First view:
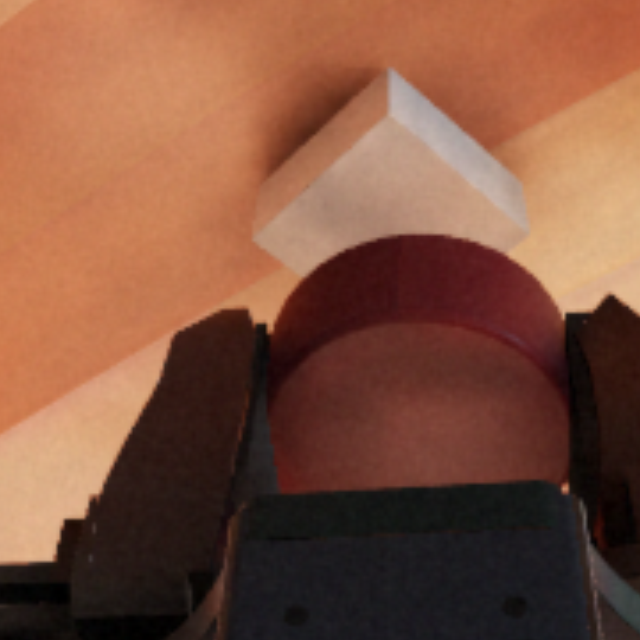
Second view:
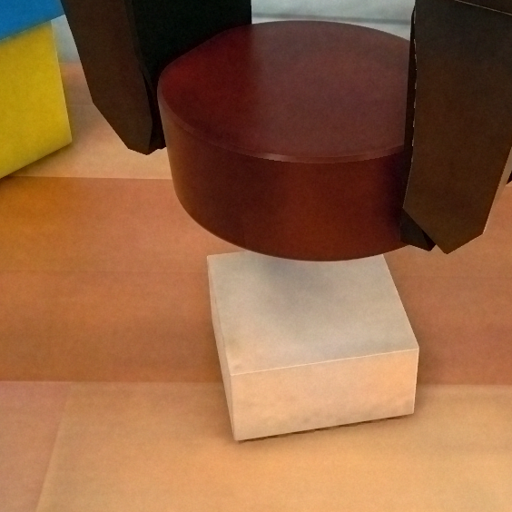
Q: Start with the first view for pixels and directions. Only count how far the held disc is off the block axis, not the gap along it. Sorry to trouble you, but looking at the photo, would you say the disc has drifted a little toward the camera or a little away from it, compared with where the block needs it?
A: away
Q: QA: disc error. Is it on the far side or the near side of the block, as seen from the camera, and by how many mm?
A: Far side, 2.9 mm
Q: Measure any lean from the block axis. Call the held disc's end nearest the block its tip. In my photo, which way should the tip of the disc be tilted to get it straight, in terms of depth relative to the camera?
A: Toward the camera
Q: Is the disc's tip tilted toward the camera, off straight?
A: No.
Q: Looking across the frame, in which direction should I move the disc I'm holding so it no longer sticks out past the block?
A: To the left.
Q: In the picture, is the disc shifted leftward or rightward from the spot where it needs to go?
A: It's shifted rightward.
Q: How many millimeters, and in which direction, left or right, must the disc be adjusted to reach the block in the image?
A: 3.7 mm, left
